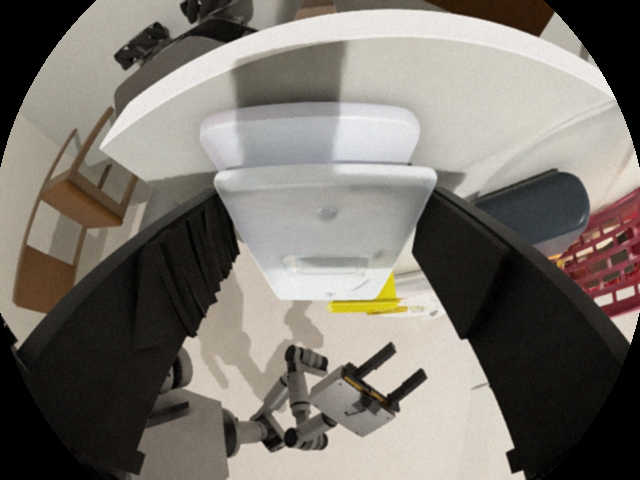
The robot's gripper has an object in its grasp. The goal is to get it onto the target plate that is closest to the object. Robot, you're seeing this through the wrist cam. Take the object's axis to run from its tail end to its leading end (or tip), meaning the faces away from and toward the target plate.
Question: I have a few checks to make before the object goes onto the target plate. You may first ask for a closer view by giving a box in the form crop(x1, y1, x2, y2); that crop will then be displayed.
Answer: crop(70, 0, 460, 390)
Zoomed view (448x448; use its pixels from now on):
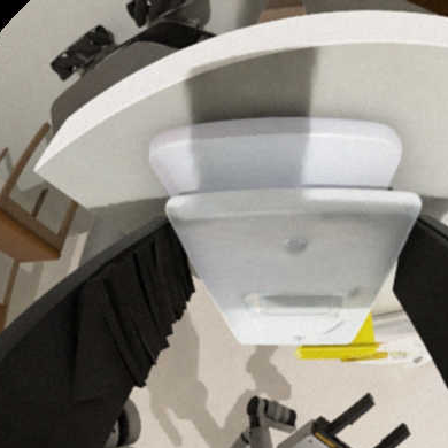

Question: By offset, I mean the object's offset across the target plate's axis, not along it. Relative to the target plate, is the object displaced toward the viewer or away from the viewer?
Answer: Away from the viewer

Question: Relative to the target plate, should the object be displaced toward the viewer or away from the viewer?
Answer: Toward the viewer

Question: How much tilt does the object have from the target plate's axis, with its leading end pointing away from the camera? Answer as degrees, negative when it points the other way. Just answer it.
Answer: +13
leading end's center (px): (295,293)
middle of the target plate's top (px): (280,247)
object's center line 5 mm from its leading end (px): (295,304)
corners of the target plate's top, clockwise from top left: (137,150), (411,141), (339,289), (231,289)
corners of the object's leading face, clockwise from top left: (162,193), (425,190), (353,336), (237,337)
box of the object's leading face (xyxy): [162, 190, 425, 337]
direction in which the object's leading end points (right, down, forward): [0.00, -0.84, 0.55]
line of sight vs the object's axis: 61 degrees
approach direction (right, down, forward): [0.00, -0.94, 0.35]
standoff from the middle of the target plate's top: 16.7 mm
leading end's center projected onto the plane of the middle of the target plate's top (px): (294,257)
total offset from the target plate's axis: 11.9 mm
